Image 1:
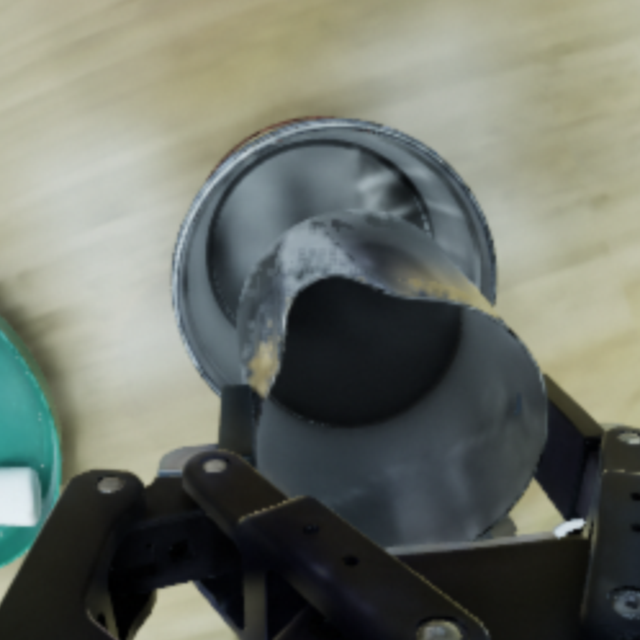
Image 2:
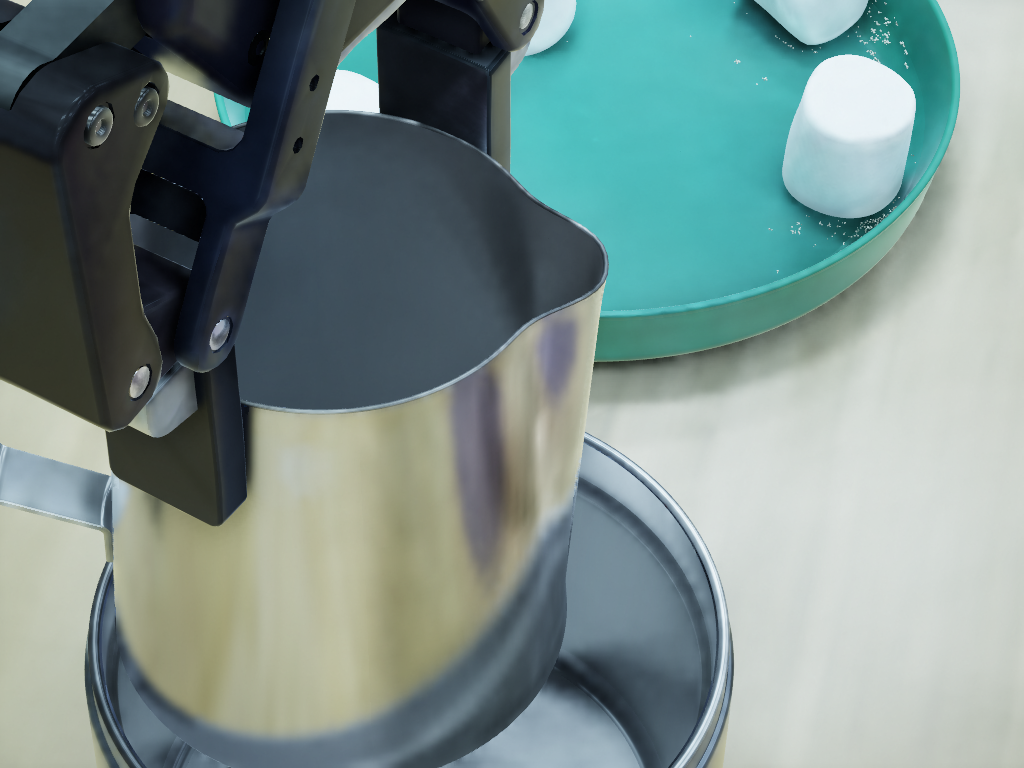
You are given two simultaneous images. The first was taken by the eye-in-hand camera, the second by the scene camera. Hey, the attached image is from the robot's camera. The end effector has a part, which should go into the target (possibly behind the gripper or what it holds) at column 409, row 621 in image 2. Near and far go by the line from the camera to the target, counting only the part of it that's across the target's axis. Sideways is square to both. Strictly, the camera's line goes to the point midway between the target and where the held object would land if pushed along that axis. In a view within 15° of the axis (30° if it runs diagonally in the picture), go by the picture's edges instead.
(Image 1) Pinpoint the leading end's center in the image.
(353, 325)
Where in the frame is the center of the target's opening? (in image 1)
(339, 292)
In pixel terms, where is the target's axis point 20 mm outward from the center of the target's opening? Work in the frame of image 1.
(347, 309)
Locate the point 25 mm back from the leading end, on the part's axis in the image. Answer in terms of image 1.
(365, 351)
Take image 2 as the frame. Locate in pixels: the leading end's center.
(341, 606)
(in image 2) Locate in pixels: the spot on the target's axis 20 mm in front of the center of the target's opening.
(408, 547)
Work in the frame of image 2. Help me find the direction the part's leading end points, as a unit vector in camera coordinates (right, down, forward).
[-0.02, 0.70, 0.72]
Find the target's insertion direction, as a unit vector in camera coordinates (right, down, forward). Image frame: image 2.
[-0.02, 0.70, 0.72]
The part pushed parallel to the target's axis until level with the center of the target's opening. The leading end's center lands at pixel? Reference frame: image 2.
(341, 612)
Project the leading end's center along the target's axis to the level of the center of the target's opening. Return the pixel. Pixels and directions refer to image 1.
(352, 323)
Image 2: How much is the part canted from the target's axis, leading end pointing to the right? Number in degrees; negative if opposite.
0
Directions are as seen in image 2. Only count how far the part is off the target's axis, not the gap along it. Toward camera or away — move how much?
3 mm toward the camera.
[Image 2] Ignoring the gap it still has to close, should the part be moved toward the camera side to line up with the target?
Yes
